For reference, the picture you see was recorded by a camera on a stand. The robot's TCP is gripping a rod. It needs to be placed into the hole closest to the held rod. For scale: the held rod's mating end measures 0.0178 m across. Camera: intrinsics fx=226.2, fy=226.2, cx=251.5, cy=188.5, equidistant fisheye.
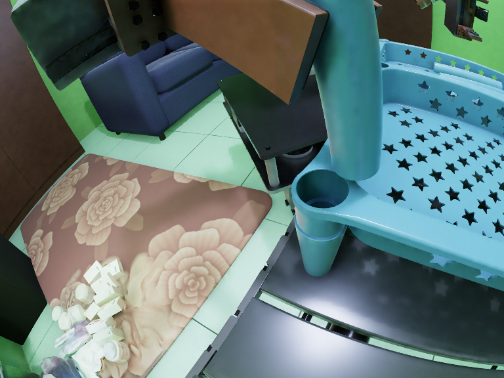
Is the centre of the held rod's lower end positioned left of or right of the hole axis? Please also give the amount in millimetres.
Right, 11.6 mm
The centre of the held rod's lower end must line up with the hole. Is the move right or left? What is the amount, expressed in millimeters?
Left, 11.6 mm
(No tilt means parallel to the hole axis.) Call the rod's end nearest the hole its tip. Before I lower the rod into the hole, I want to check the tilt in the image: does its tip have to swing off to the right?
No
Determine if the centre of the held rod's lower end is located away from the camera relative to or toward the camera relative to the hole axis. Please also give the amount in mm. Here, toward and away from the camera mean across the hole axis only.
Away, 6.2 mm
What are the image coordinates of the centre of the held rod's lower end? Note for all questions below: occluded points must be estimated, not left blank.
(356, 165)
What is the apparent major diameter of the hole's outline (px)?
53 px
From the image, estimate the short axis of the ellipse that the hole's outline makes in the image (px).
39 px
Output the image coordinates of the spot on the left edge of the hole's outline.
(296, 184)
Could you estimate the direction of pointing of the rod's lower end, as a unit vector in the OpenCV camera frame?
[0.31, 0.69, 0.65]
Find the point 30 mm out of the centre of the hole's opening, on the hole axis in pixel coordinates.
(322, 112)
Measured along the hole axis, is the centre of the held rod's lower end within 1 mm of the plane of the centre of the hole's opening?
No
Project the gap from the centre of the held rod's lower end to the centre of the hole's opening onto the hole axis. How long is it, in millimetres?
6.2 mm
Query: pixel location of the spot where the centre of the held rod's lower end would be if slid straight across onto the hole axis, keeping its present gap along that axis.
(323, 174)
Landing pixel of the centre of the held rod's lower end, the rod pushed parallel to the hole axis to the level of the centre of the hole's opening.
(354, 177)
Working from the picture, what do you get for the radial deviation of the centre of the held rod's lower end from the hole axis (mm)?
13.1 mm
